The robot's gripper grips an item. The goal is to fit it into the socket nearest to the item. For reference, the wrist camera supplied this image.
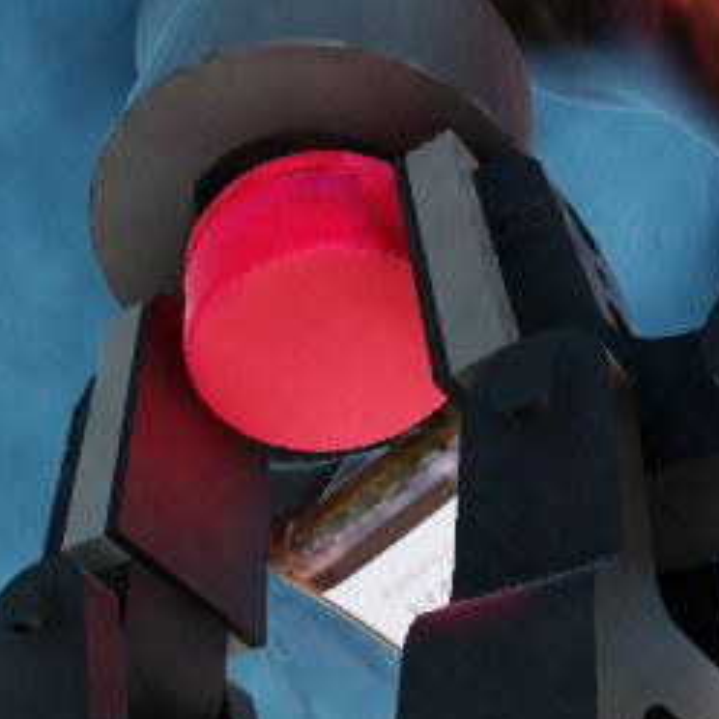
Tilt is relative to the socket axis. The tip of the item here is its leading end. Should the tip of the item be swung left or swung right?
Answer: It should be swung right.
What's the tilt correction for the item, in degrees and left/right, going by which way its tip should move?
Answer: 9° right
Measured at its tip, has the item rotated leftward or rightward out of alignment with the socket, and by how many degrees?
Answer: Leftward, 9°
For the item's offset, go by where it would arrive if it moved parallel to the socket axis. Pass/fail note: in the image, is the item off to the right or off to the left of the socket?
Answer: Off to the right
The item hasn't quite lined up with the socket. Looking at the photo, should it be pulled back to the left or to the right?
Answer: It should be pulled back to the left.
